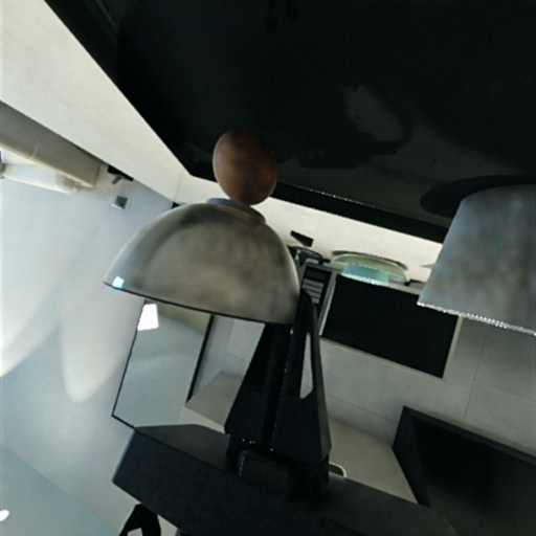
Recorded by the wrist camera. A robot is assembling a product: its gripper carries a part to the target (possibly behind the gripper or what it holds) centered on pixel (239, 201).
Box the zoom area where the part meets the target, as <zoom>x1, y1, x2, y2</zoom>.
<zoom>170, 180, 330, 340</zoom>
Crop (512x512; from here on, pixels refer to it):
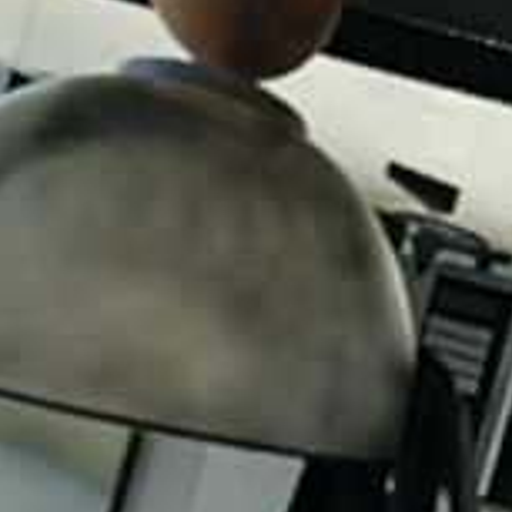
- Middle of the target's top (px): [222, 68]
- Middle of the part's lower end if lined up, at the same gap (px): [210, 110]
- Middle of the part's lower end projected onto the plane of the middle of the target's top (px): [224, 69]
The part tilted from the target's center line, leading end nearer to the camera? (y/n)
No
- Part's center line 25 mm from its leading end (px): [183, 216]
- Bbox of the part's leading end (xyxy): [111, 55, 310, 153]
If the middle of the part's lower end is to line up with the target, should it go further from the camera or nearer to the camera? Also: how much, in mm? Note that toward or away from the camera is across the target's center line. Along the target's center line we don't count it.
Hard to tell from this view: probably between 5 mm nearer and 6 mm further. A closer look or another angle would help.
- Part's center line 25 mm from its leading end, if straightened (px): [182, 218]
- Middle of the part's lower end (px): [212, 111]
